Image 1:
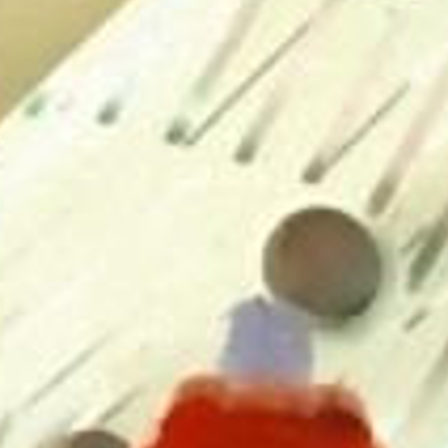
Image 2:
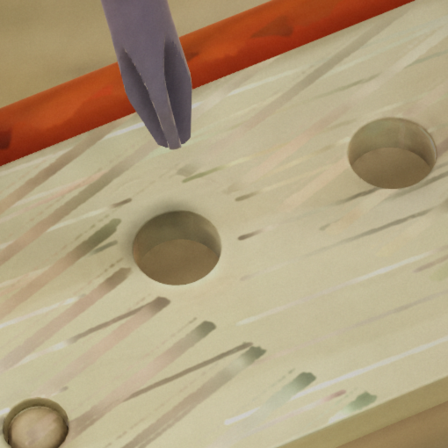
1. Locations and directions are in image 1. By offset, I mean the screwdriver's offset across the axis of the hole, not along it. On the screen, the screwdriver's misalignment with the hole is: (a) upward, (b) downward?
(b) downward

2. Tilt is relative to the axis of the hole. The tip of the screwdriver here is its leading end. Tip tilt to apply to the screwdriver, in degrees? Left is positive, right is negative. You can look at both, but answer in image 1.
-12.5°

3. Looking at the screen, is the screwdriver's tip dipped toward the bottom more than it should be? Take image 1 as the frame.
No
